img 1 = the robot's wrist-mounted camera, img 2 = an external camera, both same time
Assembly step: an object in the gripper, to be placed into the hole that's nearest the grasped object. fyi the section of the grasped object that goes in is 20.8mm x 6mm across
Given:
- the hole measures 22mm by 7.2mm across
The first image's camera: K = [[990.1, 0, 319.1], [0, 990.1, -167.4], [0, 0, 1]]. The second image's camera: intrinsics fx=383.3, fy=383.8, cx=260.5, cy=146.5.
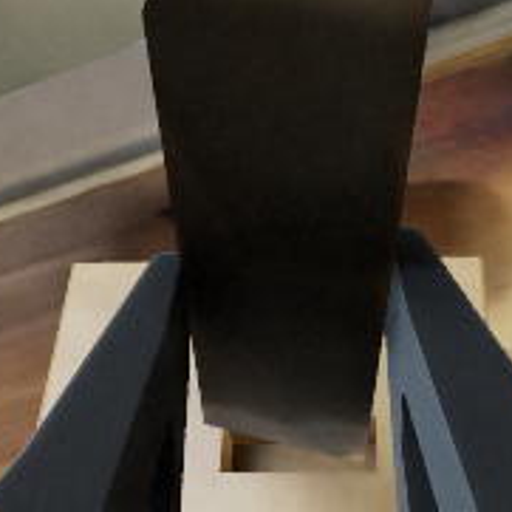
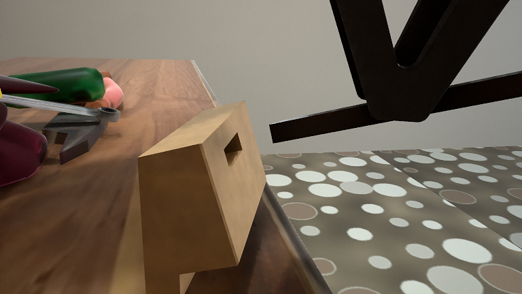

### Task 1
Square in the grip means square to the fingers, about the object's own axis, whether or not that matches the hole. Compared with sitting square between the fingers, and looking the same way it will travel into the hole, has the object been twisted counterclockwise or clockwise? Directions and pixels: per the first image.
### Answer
clockwise

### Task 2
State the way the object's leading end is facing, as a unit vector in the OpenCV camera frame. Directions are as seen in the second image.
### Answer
[-0.94, 0.18, 0.30]

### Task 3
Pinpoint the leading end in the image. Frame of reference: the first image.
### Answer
(288, 419)

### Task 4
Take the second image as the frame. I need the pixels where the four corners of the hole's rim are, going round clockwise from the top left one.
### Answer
(237, 132), (242, 150), (229, 170), (223, 149)

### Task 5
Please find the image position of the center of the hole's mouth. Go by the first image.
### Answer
(298, 443)

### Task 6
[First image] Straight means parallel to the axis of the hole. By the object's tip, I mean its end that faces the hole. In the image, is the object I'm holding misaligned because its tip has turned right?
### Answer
No

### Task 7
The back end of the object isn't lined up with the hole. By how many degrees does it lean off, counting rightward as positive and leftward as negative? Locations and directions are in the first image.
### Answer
+5°

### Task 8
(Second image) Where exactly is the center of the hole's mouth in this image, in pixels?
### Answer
(233, 149)

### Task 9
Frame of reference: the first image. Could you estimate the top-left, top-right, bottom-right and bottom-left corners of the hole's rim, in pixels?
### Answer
(223, 416), (375, 415), (376, 471), (218, 472)

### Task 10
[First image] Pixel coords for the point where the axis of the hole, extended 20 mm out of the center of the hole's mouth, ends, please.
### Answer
(284, 382)

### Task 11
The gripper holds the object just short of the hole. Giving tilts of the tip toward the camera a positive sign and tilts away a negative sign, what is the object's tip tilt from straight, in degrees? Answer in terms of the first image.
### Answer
-2°

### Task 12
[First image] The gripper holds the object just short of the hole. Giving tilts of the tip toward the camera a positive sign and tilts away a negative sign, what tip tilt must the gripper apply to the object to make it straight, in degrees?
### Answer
+2°

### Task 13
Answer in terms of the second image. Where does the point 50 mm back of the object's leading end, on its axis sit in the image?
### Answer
(439, 99)

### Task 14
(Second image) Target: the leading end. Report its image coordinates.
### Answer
(278, 130)

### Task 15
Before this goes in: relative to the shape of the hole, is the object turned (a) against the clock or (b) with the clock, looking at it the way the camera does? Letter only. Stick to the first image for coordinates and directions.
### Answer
b

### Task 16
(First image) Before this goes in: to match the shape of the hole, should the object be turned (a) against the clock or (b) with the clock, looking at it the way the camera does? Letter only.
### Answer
a

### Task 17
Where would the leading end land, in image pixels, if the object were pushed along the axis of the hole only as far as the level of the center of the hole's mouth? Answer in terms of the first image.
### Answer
(300, 468)

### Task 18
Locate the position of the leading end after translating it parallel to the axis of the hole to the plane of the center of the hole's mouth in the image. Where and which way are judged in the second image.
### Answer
(231, 141)

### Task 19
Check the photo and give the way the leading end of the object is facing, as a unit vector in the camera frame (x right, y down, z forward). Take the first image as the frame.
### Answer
[-0.02, 0.78, 0.63]

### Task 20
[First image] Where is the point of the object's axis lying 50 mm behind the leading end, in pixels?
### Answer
(290, 209)

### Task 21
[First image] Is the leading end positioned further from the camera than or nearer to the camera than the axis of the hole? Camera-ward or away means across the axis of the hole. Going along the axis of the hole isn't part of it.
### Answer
nearer

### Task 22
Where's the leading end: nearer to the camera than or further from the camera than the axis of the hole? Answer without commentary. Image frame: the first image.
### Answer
nearer

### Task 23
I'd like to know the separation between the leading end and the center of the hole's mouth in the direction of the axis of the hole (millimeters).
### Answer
16.9 mm

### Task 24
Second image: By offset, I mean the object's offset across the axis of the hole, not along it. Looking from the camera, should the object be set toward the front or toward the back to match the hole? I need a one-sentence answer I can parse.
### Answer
It should be set toward the back.

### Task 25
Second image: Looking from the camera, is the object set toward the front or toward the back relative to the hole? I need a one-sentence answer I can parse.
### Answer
It is set toward the front.
